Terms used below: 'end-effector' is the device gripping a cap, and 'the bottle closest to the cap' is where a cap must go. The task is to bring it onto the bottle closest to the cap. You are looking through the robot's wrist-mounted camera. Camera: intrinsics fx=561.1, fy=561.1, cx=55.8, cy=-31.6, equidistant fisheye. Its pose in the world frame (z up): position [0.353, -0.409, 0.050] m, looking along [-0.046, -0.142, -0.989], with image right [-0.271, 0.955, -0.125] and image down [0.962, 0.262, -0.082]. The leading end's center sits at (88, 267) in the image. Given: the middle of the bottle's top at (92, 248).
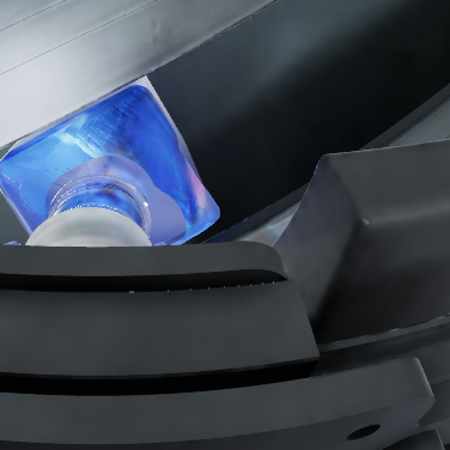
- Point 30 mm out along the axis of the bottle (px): (84, 290)
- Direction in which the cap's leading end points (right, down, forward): [0.06, 0.09, 0.99]
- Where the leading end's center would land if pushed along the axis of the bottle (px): (91, 249)
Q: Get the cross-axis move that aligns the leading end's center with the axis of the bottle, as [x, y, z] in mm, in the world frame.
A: [-0.2, 0.1, 0.0]
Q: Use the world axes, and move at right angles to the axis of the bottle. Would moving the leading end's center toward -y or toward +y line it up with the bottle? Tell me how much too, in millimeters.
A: 0 mm
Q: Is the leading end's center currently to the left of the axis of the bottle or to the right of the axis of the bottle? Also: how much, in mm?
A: 0 mm
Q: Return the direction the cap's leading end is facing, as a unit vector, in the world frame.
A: [0.02, -0.06, -1.00]
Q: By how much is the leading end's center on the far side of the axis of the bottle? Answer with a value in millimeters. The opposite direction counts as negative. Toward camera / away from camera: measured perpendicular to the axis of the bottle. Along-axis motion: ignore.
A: 0
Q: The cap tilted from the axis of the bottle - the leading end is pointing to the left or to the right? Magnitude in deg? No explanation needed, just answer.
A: 4° left
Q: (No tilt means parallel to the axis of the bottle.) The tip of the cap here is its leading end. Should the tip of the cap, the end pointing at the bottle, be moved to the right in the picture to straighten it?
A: Yes
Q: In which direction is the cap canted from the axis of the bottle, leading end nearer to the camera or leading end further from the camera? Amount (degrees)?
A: 1° further
